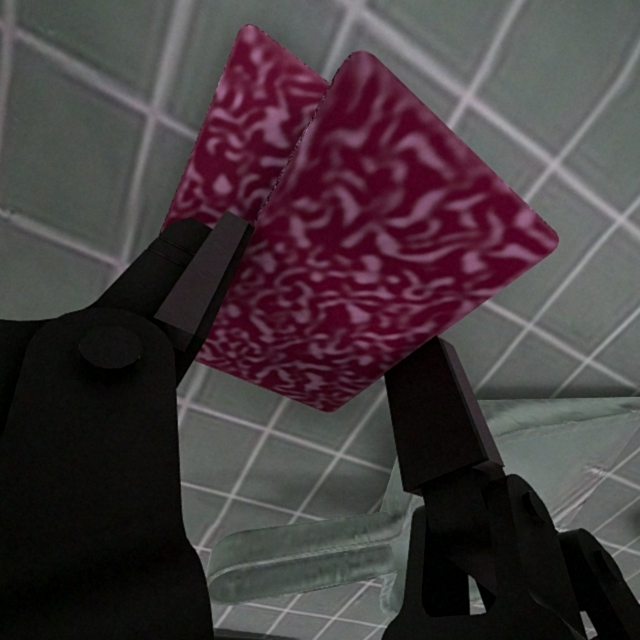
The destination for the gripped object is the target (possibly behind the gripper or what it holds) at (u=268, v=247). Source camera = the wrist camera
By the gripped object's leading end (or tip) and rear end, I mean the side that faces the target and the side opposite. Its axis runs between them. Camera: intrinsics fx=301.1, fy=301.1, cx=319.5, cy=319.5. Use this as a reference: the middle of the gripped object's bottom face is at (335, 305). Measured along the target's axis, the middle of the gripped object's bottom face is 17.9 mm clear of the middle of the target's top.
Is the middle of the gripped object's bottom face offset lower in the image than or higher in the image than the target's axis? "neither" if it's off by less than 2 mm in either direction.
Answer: Lower

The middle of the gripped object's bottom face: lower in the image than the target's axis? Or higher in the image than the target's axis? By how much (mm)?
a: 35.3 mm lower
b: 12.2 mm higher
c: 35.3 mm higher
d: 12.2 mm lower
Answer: d

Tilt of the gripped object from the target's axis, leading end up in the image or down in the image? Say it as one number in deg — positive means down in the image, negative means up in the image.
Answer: -18

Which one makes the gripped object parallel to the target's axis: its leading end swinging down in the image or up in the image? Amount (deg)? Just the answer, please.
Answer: Down, 18 degrees

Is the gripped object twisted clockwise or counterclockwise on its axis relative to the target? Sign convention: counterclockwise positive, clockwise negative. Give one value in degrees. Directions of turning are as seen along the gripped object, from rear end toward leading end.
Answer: -1

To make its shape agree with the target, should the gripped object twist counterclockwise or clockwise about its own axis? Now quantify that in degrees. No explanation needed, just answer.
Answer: Counterclockwise, 1 degree

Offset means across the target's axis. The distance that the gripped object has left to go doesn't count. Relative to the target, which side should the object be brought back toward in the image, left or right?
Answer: Left

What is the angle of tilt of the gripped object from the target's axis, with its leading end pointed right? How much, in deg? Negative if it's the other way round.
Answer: 6

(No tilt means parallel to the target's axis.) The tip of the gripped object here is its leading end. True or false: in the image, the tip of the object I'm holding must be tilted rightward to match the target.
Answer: False
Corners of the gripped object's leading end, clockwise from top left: (354, 37), (560, 237), (327, 410), (182, 351)
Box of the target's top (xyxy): [123, 15, 433, 389]
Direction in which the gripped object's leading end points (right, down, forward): [0.04, -0.67, 0.74]
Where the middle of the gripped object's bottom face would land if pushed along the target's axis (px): (328, 284)
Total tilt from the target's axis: 19 degrees
